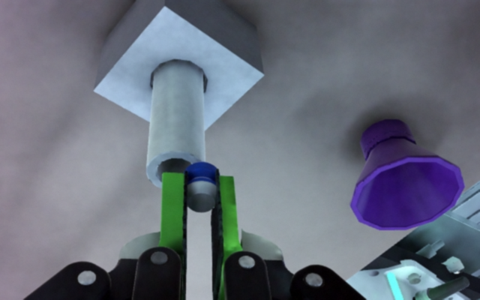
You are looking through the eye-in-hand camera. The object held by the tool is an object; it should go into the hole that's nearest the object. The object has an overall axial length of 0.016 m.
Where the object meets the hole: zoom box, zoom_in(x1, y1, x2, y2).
zoom_in(140, 90, 270, 220)
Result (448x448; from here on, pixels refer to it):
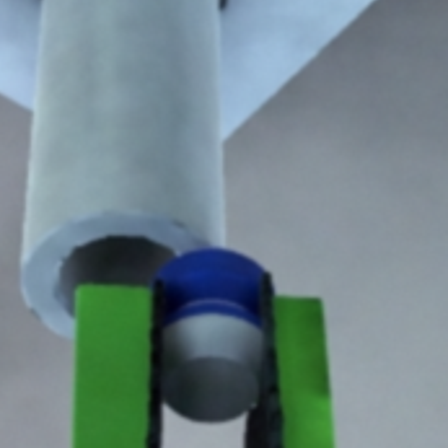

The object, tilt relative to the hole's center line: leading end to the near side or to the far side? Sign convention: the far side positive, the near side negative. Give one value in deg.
+4

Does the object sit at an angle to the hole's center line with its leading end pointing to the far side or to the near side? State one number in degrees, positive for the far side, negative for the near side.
+4

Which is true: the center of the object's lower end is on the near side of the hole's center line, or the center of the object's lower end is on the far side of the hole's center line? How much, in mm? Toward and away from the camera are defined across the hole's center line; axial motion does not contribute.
5.4 mm to the near side

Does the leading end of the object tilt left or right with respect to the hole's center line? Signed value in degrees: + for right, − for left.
+1
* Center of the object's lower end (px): (212, 280)
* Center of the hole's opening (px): (123, 284)
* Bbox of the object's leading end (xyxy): [156, 238, 267, 320]

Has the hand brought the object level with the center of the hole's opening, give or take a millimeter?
No
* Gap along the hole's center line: 4.5 mm
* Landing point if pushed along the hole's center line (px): (211, 249)
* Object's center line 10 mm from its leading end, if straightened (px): (213, 352)
